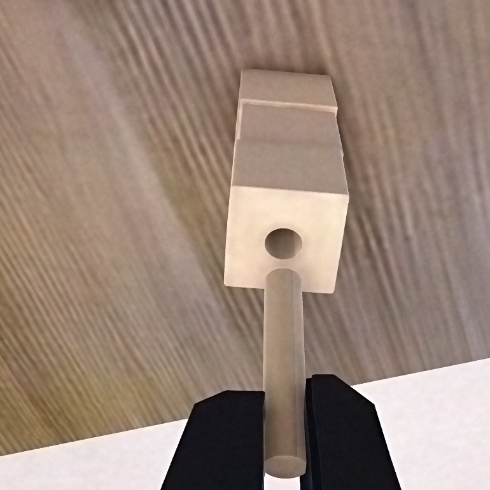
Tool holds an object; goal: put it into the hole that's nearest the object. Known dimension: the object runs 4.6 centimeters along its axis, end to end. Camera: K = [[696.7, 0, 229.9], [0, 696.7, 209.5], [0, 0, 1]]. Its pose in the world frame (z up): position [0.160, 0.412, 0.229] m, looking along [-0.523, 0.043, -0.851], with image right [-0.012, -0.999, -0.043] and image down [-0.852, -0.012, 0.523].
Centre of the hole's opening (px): (283, 244)
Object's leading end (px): (283, 280)
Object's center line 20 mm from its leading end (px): (283, 350)
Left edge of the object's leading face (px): (264, 280)
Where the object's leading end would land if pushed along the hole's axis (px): (281, 243)
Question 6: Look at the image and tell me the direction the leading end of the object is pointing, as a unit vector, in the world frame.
[0.17, -0.01, -0.99]
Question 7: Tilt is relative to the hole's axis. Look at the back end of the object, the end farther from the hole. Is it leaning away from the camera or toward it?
Away
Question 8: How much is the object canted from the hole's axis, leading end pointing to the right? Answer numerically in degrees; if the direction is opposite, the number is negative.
1
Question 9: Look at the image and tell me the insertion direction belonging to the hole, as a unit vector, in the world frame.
[0.00, 0.00, -1.00]
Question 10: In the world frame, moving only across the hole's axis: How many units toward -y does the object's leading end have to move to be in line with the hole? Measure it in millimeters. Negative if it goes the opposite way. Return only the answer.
0.4
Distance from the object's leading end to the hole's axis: 0.5 mm
